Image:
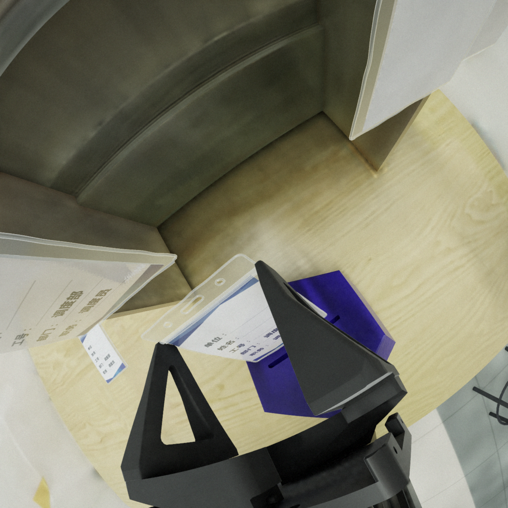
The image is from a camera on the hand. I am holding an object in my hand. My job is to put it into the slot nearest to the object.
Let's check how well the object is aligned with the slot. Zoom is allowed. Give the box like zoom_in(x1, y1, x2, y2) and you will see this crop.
zoom_in(140, 180, 430, 470)
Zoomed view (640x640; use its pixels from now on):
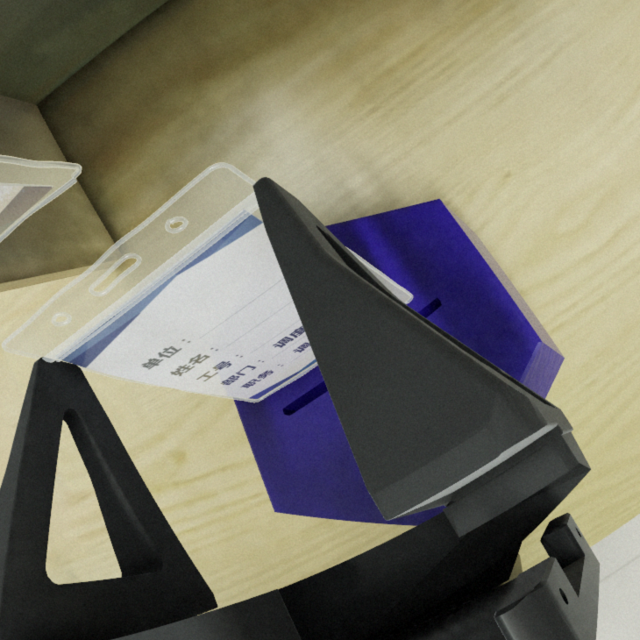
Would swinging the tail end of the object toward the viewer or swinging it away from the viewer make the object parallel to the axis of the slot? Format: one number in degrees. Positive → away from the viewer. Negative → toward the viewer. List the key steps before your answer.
Leading end at (333, 354)
50 mm back along its center line: (264, 330)
If it were straight, that would be at (247, 327)
The difference has a component of 15.5 px toward the viewer
At about 2.41 px/mm, that's 15.5 / 2.41 = 6.4 mm
Its tail end leans asin(6.4 / 50) = 7° that way, so its leading end points away from the viewer
Answer: 7
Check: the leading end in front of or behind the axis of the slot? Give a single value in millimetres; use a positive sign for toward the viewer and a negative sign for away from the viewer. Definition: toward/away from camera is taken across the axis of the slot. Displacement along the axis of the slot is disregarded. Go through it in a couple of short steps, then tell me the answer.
Leading end at (333, 354), slot at (358, 362)
Gap along the axis ≈ 8.2 mm
Pushed straight in, it lands at (344, 357)
Its miss has a component of 15.5 px away from the viewer
Scale that way ≈ 2.19 px/mm
Offset = 15.5 / 2.19 = 7.1 mm
Answer: -7.1
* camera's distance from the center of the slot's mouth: 22.3 cm
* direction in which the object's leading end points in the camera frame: [0.54, 0.42, 0.73]
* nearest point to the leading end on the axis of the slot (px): (347, 359)
